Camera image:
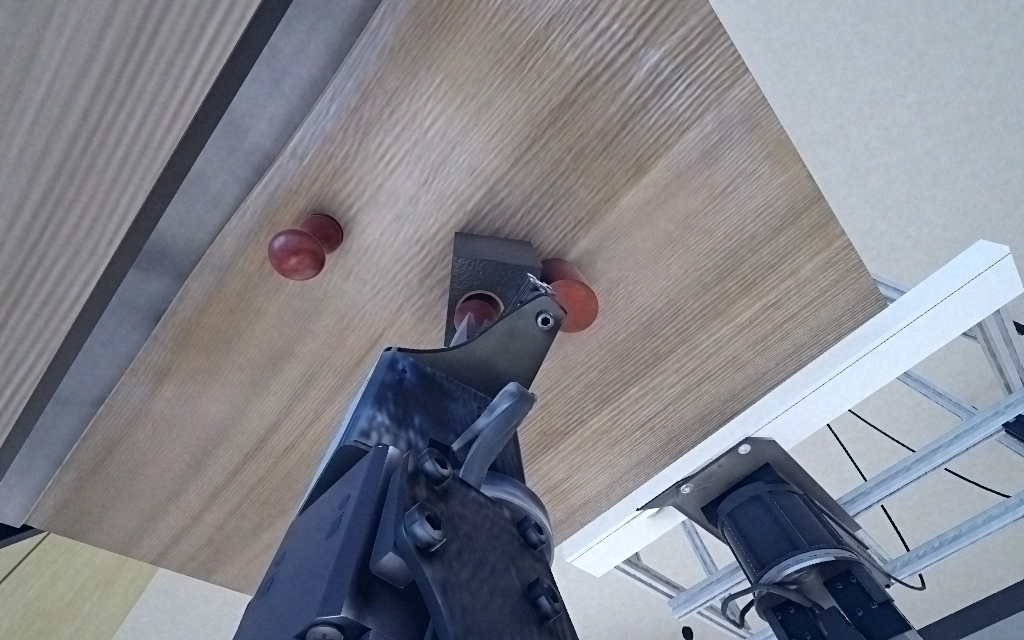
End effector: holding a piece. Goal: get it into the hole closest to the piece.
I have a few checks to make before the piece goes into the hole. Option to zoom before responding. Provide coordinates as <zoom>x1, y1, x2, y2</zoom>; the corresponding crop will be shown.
<zoom>420, 260, 520, 360</zoom>
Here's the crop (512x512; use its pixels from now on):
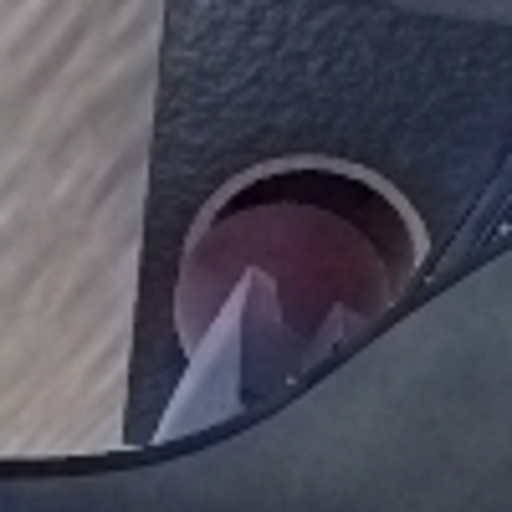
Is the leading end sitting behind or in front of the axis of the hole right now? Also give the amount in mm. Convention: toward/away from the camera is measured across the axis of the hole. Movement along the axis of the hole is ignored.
Behind, 2.0 mm
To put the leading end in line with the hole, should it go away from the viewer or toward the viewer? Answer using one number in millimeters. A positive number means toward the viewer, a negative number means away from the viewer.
2.0
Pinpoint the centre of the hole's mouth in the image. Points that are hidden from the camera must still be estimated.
[307, 270]
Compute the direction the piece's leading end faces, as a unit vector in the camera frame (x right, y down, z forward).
[-0.11, -0.33, 0.94]
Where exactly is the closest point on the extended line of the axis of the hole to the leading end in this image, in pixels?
[308, 287]
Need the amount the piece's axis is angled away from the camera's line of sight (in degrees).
19°
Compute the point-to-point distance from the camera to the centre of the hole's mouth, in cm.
24.0 cm
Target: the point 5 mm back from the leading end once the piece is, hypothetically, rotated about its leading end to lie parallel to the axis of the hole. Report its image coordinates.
[284, 325]
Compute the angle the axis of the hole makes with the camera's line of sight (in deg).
27°
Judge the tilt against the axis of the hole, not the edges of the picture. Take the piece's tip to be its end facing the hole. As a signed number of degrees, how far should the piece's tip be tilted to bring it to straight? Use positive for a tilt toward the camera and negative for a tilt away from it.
+8°
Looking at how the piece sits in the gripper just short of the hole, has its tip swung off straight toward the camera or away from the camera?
Its tip has swung 8° away from the camera.
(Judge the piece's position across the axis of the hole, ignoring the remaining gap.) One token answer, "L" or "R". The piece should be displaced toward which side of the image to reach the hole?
R
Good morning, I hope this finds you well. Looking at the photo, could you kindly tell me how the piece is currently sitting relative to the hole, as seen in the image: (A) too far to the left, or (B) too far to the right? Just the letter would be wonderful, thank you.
A
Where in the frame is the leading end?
[283, 304]
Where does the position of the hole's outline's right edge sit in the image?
[417, 264]
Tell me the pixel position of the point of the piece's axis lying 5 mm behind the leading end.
[284, 319]
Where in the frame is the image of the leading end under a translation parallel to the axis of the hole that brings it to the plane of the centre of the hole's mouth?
[282, 287]
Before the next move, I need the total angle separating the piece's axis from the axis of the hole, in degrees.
8°
